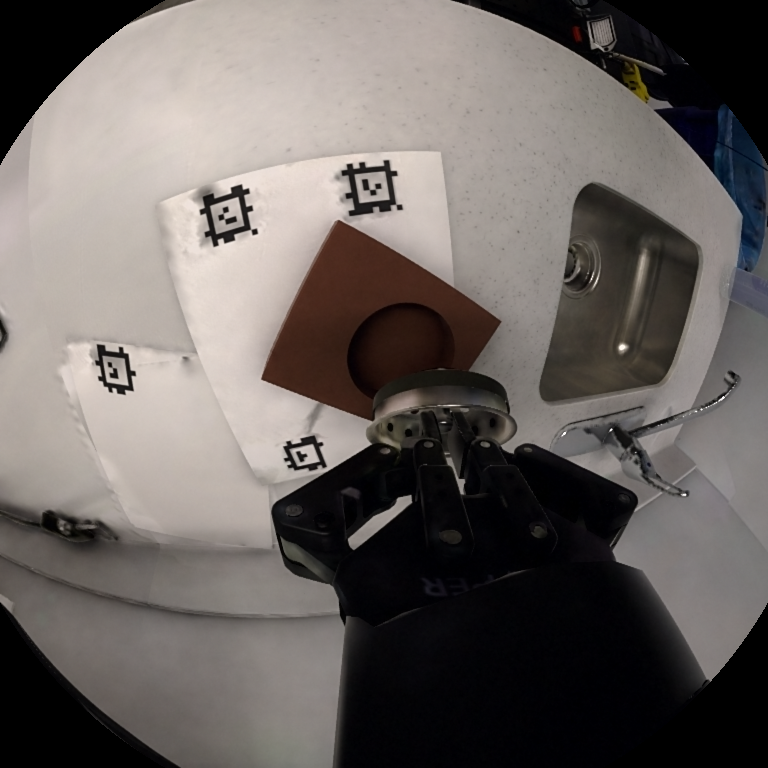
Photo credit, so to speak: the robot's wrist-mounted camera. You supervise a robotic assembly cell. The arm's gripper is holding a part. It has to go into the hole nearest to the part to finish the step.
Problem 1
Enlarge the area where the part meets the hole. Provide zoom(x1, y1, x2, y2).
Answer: zoom(300, 250, 520, 470)
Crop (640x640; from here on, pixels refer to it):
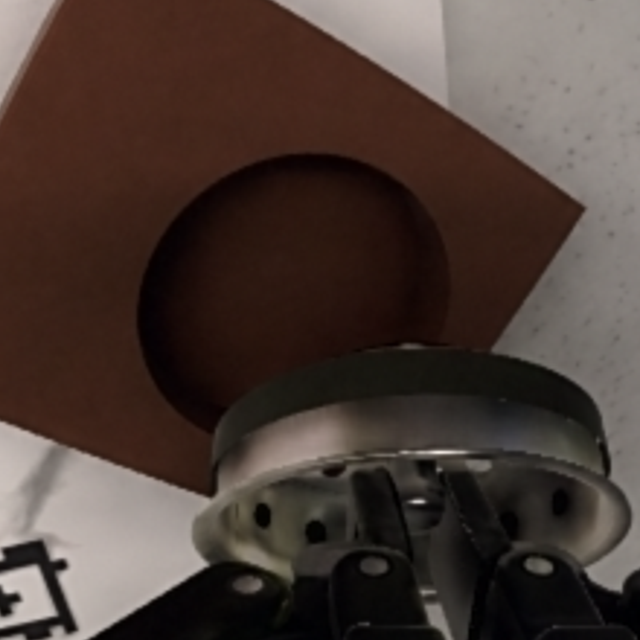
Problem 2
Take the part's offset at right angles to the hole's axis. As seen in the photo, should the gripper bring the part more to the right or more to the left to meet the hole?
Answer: It should bring it more to the left.
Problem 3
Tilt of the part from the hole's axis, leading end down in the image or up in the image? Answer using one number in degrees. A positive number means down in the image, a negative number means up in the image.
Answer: -31
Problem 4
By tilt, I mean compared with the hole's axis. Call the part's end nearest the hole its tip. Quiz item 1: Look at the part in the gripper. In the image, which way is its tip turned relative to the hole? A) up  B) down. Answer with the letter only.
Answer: A
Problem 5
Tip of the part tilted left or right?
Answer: Right
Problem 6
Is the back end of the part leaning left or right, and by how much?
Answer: Left, 13°
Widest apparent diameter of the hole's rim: 323 px
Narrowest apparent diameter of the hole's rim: 283 px
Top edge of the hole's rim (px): (304, 153)
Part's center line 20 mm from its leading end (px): (410, 490)
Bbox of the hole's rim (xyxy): [137, 153, 449, 448]
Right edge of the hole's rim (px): (449, 299)
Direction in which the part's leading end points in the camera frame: [0.04, -0.87, 0.49]
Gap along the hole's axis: 43.8 mm
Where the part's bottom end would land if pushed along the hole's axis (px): (341, 308)
